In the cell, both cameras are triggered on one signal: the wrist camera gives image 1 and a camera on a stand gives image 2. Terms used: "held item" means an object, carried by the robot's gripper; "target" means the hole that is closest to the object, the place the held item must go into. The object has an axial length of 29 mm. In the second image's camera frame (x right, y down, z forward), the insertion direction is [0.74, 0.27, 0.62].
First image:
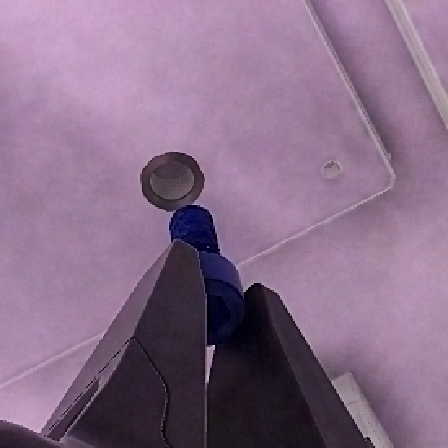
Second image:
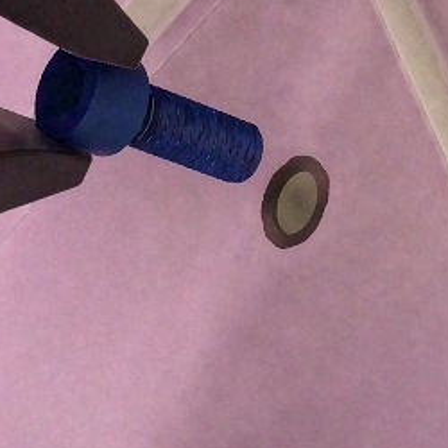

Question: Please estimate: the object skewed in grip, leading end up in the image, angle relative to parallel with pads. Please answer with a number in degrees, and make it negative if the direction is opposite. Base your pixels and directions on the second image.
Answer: 1
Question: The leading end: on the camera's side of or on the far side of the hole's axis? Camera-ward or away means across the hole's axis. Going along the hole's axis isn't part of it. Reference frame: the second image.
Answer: Camera's side
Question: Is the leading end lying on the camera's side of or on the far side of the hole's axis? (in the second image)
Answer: Camera's side
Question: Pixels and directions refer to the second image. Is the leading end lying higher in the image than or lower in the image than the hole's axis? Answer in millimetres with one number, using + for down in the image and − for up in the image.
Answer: -3.8
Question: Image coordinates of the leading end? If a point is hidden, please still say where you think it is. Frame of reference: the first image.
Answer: [191, 222]
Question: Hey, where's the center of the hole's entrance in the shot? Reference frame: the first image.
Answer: [172, 181]
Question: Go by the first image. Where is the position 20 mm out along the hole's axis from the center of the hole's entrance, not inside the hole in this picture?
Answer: [177, 233]
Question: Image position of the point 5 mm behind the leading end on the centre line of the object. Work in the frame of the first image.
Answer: [193, 236]
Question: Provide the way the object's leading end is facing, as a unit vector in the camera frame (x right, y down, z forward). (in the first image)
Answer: [-0.07, -0.33, 0.94]
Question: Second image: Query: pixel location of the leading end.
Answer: [242, 153]
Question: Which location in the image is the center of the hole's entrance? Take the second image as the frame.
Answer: [294, 201]
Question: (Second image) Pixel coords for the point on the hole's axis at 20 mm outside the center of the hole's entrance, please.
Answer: [178, 163]
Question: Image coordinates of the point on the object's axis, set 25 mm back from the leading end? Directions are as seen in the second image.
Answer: [87, 99]
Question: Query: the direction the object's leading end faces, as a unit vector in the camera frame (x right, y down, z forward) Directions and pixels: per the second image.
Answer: [0.74, 0.28, 0.61]
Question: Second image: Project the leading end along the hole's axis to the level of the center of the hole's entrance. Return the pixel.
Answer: [309, 176]
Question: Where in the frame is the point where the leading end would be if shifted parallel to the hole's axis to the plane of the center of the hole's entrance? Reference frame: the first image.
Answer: [187, 193]
